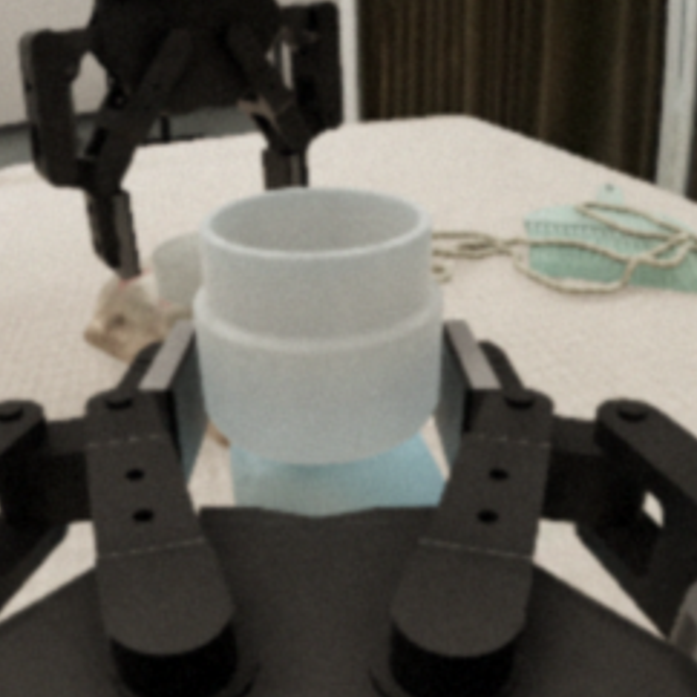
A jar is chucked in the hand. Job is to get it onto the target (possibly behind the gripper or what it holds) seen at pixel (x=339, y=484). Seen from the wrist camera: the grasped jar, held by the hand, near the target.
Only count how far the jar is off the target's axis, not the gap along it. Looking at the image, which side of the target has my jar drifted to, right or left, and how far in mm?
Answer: Left, 2.7 mm

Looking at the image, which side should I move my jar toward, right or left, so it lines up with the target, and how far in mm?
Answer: Right, 2.7 mm

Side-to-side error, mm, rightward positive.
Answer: -2.7 mm

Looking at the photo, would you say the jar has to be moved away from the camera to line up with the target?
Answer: Yes

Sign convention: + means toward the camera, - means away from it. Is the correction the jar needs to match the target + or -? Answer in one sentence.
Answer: The correction is -.

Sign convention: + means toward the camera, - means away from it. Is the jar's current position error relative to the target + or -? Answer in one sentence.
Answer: The error is +.
